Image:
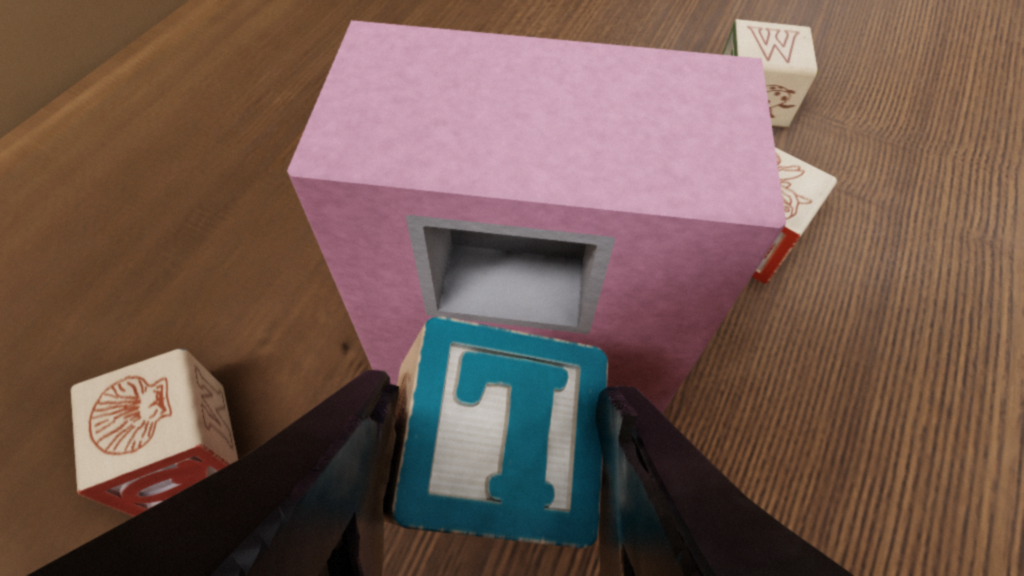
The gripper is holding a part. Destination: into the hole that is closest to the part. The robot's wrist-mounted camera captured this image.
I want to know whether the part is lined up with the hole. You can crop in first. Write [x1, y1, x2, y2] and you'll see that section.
[220, 96, 700, 576]
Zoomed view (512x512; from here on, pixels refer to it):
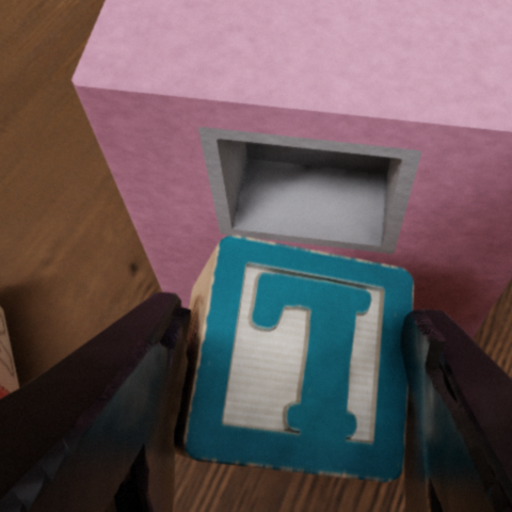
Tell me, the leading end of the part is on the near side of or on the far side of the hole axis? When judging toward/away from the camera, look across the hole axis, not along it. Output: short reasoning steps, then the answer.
Leading end at (295, 272), hole at (307, 197)
Gap along the axis ≈ 17.5 mm
Pushed straight in, it lands at (308, 186)
Its miss has a component of 11.4 px to the near side
Scale that way ≈ 2.94 px/mm
Offset = 11.4 / 2.94 = 3.9 mm
So: Near side
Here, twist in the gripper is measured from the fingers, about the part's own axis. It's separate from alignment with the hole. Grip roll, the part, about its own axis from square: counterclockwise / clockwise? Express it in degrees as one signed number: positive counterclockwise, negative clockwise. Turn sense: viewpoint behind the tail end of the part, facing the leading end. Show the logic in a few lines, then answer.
Across its leading end, its midline runs from (207, 256) to (377, 288)
Square in the fingers, that would run from (207, 263) to (383, 283)
So it's rolled about 15° clockwise
So: -15
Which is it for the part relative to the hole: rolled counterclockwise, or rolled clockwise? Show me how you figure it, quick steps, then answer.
Across its leading end, its midline runs from (207, 256) to (377, 288)
Matched to the hole, that would run from (207, 263) to (383, 282)
So it's rolled about 17° clockwise
So: Clockwise
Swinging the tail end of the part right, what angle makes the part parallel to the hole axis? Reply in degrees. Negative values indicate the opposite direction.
-1
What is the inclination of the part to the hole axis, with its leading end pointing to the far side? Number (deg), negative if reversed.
-11
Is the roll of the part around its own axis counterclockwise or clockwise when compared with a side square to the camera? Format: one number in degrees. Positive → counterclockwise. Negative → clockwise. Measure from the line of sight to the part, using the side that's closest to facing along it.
-13
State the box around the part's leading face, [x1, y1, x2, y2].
[195, 230, 414, 303]
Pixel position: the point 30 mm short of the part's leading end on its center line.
(271, 464)
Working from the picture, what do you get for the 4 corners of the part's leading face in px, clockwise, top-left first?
(221, 230), (414, 268), (348, 303), (195, 276)
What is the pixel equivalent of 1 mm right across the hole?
5.4
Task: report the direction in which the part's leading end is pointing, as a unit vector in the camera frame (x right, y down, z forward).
[0.11, -0.93, 0.36]
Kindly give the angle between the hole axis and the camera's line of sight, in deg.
58 degrees
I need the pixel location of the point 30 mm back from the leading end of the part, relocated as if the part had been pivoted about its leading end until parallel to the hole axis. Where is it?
(266, 461)
